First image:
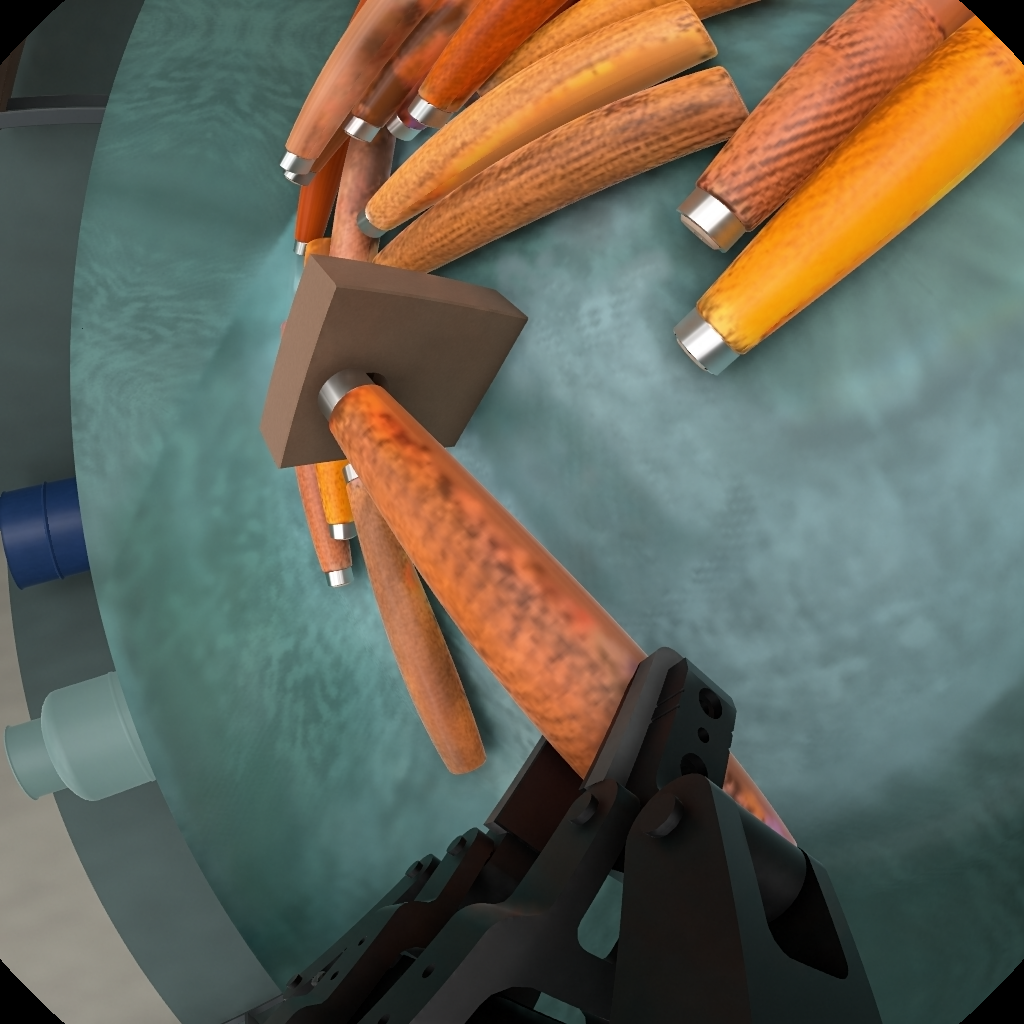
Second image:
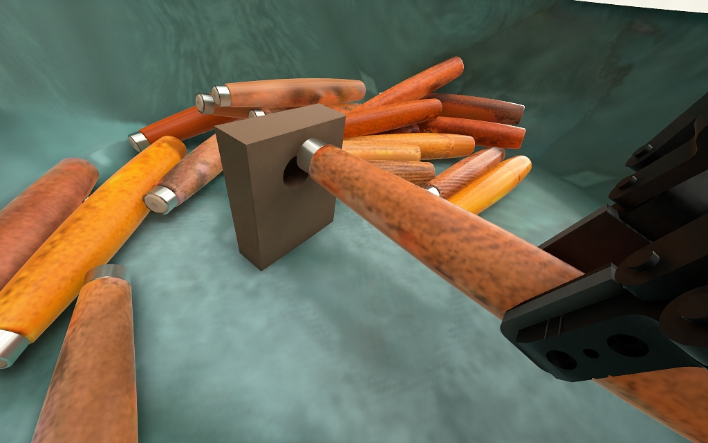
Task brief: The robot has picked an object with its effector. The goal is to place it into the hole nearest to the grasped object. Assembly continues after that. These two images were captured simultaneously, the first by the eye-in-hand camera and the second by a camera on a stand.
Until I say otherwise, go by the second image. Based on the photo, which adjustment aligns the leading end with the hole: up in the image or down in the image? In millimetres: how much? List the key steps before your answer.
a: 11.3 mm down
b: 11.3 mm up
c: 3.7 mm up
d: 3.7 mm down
Leading end at (307, 152), hole at (297, 172)
Gap along the axis ≈ 1.8 mm
Pushed straight in, it lands at (304, 151)
Its miss has a component of 21.6 px up in the image
Scale that way ≈ 1.92 px/mm
Offset = 21.6 / 1.92 = 11.3 mm
So: a

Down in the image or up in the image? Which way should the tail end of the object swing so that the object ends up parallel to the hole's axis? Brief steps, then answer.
Leading end at (307, 152)
50 mm back along its center line: (386, 201)
If it were straight, that would be at (388, 195)
The difference has a component of 6.2 px down in the image
At about 2.27 px/mm, that's 6.2 / 2.27 = 2.7 mm
Its tail end leans asin(2.7 / 50) = 3° that way, so its leading end points up in the image
So: up

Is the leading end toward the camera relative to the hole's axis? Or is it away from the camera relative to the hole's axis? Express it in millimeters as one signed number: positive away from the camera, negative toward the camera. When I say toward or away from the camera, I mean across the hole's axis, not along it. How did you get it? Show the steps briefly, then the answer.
The second image: leading end at (307, 152), hole at (297, 172)
The first image: leading end at (341, 388), hole at (362, 397)
Let g be the gap along the axis, d the offset away from the second image's camera, and s the offset downward in the second image
s ≈ -11.3 mm
In the second image it looks -0.5 mm out along the axis: 0.78 g + 0.63 d + 0.03 s = -0.5
In the first image it looks -3.7 mm across the axis (right is positive): 0.99 d + 0.11 s = -3.7
Solving: g = 1.8 mm, d = -2.5 mm
So: -2.5

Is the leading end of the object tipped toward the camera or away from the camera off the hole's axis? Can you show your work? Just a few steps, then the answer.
Leading end at (307, 152)
50 mm back along its center line: (386, 201)
If it were straight, that would be at (388, 195)
The difference has a component of 1.6 px away from the camera
At about 0.75 px/mm, that's 1.6 / 0.75 = 2.1 mm
Its tail end leans asin(2.1 / 50) = 2° that way, so its leading end points toward the camera
So: toward
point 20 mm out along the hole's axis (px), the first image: (390, 437)
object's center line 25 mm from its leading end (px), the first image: (383, 442)
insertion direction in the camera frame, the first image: [-0.60, -0.73, 0.33]
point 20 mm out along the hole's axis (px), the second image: (325, 188)
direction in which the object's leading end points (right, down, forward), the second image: [-0.77, -0.53, 0.35]
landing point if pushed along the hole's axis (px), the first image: (338, 385)

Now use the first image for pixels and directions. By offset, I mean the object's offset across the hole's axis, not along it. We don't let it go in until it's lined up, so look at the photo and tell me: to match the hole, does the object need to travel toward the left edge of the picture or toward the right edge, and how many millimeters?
Toward the right edge, 3.9 mm

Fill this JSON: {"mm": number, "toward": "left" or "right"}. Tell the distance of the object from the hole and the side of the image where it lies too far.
{"mm": 3.9, "toward": "left"}
